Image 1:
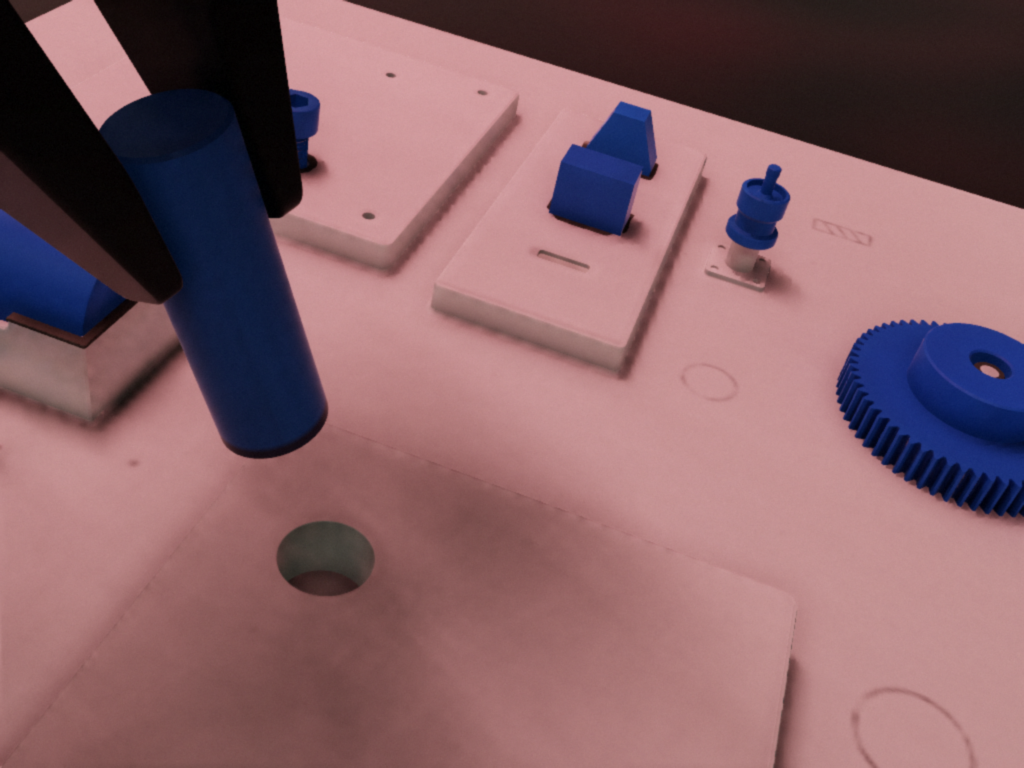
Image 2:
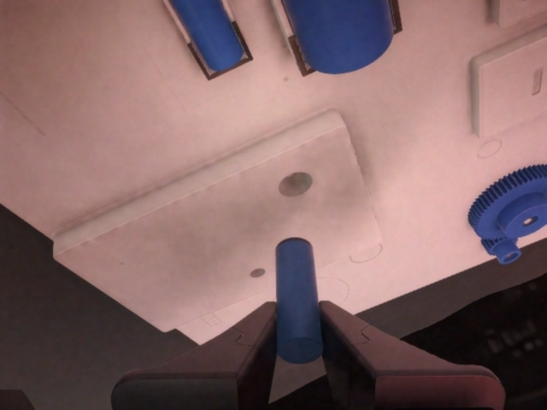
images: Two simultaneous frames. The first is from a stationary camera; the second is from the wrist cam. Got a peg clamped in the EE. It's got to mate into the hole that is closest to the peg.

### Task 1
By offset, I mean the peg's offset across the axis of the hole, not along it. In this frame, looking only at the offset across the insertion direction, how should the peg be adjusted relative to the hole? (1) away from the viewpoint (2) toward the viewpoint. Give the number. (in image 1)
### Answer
1

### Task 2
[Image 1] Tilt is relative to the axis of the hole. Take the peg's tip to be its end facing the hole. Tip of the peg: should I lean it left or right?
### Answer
Left.

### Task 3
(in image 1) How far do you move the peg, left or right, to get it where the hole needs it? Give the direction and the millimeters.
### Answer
10 mm right

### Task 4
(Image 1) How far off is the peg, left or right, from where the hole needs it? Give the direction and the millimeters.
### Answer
10 mm left

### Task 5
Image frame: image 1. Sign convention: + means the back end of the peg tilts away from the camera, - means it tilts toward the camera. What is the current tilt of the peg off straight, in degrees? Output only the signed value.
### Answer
-3
